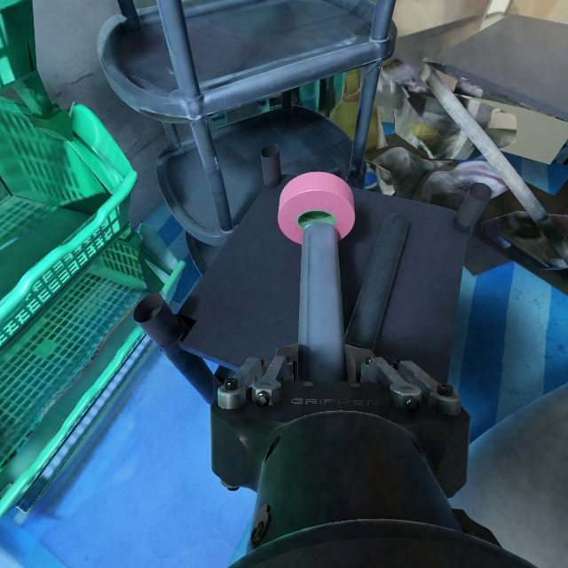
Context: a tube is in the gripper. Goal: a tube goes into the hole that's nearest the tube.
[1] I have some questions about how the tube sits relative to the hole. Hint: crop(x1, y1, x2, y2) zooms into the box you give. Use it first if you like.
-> crop(240, 180, 420, 360)
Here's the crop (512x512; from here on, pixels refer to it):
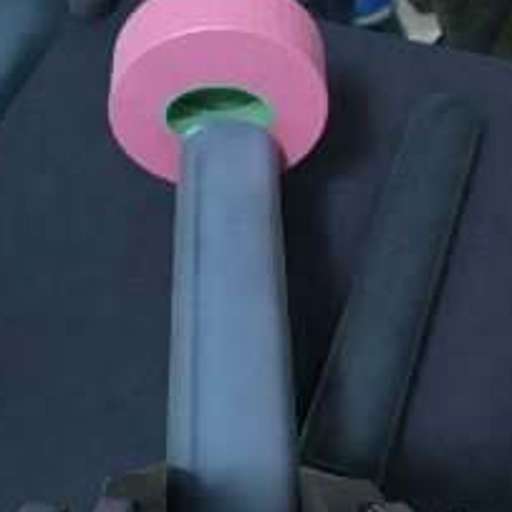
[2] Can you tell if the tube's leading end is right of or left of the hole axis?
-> right
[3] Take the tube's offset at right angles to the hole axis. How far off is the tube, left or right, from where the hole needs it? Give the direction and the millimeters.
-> 3.3 mm right
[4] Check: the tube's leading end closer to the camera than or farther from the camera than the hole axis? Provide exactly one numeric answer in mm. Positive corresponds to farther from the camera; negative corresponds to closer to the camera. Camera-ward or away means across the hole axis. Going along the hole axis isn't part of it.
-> +10.4
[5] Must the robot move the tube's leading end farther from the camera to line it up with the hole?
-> no
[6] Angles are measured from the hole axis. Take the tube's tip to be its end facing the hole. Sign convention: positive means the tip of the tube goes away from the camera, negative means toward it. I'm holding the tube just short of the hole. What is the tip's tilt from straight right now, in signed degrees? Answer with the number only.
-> 9
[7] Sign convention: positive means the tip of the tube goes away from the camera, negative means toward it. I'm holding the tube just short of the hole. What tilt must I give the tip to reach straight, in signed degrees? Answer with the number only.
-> -9
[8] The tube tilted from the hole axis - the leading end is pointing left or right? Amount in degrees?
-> 1° left
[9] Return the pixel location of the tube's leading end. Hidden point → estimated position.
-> [226, 147]
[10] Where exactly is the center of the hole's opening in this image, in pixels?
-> [217, 116]
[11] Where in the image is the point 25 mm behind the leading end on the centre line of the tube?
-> [227, 194]
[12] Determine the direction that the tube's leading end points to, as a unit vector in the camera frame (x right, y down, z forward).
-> [0.07, -0.72, 0.69]
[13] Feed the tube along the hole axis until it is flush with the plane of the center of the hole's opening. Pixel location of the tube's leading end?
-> [226, 138]
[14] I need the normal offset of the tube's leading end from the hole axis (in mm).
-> 10.9
